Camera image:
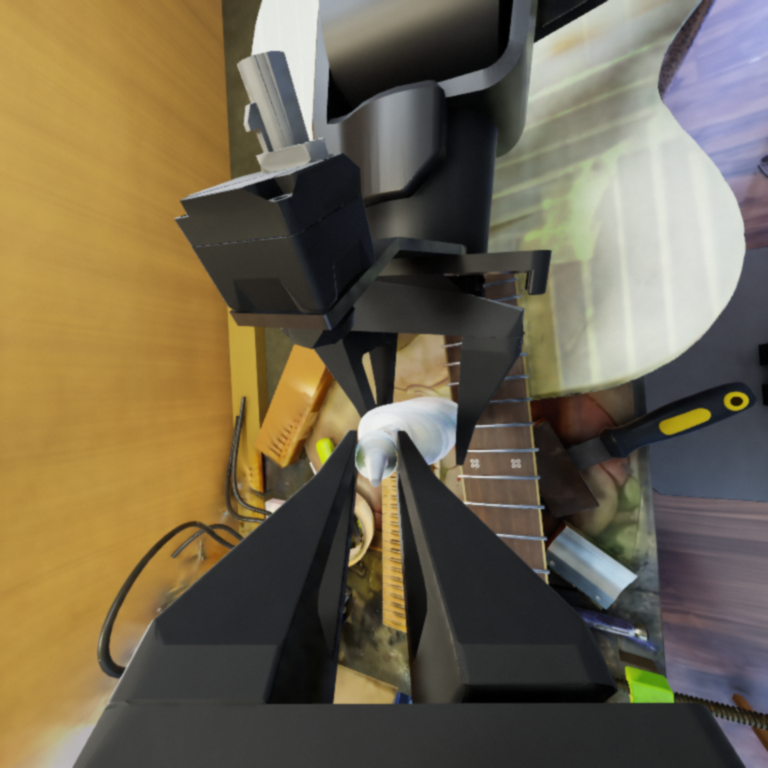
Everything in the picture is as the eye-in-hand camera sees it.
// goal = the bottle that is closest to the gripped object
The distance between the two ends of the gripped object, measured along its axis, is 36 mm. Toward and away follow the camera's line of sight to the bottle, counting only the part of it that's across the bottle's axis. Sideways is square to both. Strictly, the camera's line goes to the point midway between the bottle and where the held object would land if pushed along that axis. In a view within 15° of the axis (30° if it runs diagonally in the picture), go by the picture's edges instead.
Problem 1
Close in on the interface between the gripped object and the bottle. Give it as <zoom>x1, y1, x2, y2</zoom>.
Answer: <zoom>260, 380, 410, 530</zoom>
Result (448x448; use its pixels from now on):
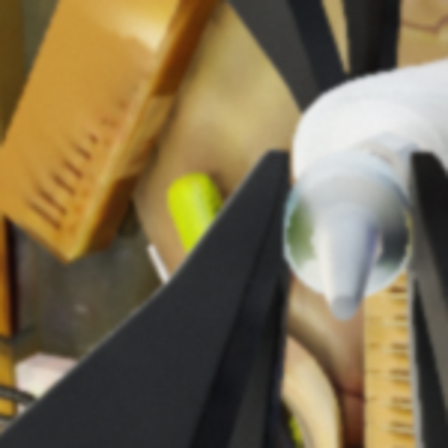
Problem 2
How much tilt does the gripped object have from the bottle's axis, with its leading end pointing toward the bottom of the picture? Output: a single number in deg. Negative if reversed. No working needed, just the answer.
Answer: -12
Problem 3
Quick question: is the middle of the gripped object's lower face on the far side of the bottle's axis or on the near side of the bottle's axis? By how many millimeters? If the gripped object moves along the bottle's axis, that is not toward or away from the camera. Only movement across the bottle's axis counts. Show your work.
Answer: Leading end at [349, 211], bottle at [369, 183]
Gap along the axis ≈ 6.0 mm
Pushed straight on, it lands at [367, 202]
Its miss has a component of 9.6 px to the far side
Scale that way ≈ 6.49 px/mm
Offset = 9.6 / 6.49 = 1.5 mm
So: 1.5 mm to the far side
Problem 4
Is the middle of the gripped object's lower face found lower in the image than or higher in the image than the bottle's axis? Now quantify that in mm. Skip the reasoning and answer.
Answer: 2.1 mm lower
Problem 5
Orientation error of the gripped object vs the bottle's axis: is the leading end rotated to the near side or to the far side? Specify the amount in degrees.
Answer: 22° to the far side
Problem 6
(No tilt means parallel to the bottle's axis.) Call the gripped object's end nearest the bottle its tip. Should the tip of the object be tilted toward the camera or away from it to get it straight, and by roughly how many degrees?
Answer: Toward the camera, 22°
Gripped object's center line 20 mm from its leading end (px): [346, 257]
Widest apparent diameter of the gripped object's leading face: 124 px
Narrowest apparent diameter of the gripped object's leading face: 123 px
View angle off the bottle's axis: 27°
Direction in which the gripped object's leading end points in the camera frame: [-0.01, -0.02, 1.00]
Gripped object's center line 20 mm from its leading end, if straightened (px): [272, 251]
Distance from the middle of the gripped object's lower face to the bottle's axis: 2.6 mm
